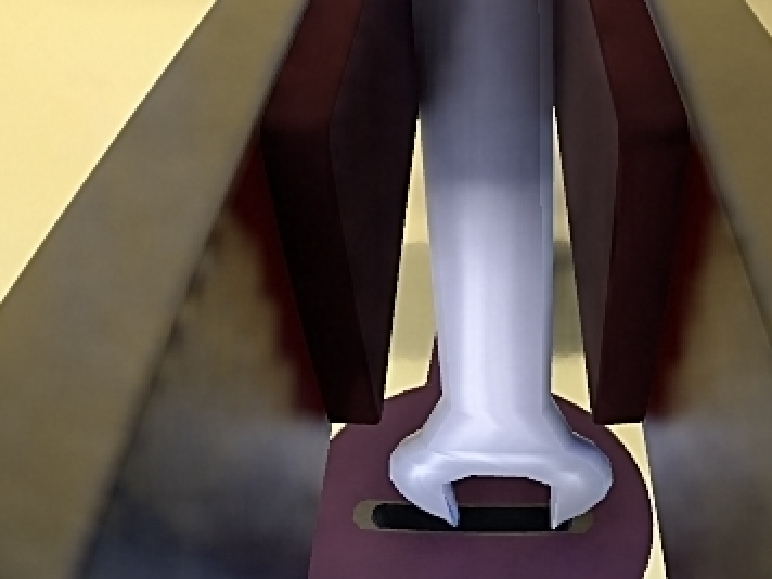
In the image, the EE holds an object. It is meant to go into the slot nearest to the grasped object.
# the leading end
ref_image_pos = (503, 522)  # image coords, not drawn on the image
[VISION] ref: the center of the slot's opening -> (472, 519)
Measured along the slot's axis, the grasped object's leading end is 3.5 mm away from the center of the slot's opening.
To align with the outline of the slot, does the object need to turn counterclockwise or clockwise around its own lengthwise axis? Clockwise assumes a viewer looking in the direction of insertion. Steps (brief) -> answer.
Across its leading end, its midline runs from (450, 519) to (555, 523)
Matched to the slot, that would run from (450, 521) to (555, 521)
So it's rolled about 3° clockwise
=> Counterclockwise
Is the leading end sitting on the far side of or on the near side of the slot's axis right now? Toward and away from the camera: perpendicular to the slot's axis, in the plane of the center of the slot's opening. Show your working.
Leading end at (503, 522), slot at (472, 519)
Gap along the axis ≈ 3.5 mm
Pushed straight in, it lands at (503, 528)
Its miss has a component of 11.3 px to the near side
Scale that way ≈ 5.3 px/mm
Offset = 11.3 / 5.3 = 2.1 mm
=> Near side
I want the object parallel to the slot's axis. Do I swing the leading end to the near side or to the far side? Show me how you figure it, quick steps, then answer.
If it were straight, the object would be seen about 19° from end-on
It's seen about 25° from end-on
Its tail end leans 25 - 19 = 6° to the far side, so its leading end points to the near side
=> Far side
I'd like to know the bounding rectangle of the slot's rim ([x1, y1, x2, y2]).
[371, 503, 574, 532]
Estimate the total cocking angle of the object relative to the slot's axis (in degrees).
6
